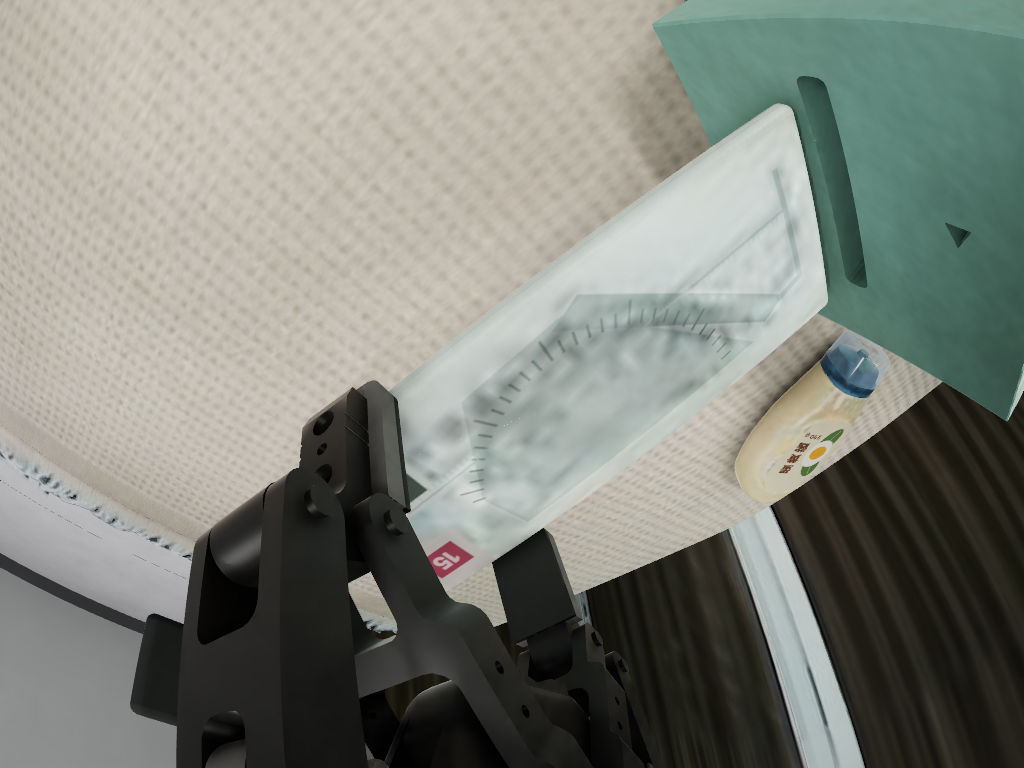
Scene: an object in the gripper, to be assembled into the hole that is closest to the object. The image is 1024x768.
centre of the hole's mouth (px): (840, 194)
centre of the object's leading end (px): (811, 211)
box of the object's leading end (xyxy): [777, 100, 831, 302]
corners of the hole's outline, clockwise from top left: (793, 75), (823, 77), (868, 290), (846, 280)
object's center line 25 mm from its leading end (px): (760, 252)
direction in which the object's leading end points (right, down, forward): [0.80, -0.60, -0.06]
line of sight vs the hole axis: 50°
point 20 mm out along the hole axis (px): (807, 231)
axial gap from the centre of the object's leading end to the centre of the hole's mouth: 7.9 mm
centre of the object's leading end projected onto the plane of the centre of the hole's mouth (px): (823, 198)
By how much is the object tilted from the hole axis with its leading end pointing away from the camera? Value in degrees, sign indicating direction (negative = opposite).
-1
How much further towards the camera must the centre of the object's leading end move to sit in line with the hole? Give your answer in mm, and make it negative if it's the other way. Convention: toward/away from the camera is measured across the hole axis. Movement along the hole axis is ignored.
8.0
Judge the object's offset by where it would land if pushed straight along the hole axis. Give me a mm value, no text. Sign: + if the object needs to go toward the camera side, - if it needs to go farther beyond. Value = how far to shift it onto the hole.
8.0
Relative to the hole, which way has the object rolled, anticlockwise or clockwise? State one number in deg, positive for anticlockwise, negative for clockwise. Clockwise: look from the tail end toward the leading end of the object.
-1
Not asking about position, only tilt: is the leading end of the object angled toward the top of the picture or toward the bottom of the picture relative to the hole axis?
down
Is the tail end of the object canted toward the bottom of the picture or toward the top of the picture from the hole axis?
up
